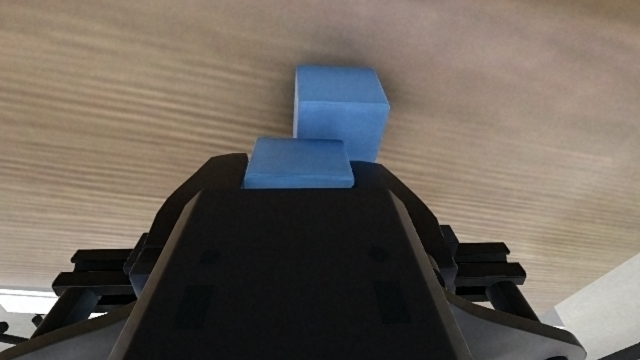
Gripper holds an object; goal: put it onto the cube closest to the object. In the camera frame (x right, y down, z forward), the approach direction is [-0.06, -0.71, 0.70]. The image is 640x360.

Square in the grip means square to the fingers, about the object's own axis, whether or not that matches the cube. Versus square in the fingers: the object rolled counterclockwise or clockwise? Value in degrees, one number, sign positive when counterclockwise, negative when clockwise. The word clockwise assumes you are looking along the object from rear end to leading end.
-3
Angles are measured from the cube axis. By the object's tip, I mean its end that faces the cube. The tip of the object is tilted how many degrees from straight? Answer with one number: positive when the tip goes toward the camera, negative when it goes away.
-16°
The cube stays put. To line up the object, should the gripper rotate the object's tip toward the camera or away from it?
Rotate the tip 16° toward the camera.
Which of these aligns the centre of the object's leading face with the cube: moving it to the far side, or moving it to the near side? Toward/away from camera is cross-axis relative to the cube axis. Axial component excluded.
near side
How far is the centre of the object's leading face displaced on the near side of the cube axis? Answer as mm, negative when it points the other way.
-10
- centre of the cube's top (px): (339, 141)
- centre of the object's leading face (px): (299, 174)
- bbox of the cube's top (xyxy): [294, 102, 391, 172]
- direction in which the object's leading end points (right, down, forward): [-0.06, -0.49, 0.87]
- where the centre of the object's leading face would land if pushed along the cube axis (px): (298, 166)
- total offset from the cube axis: 18 mm
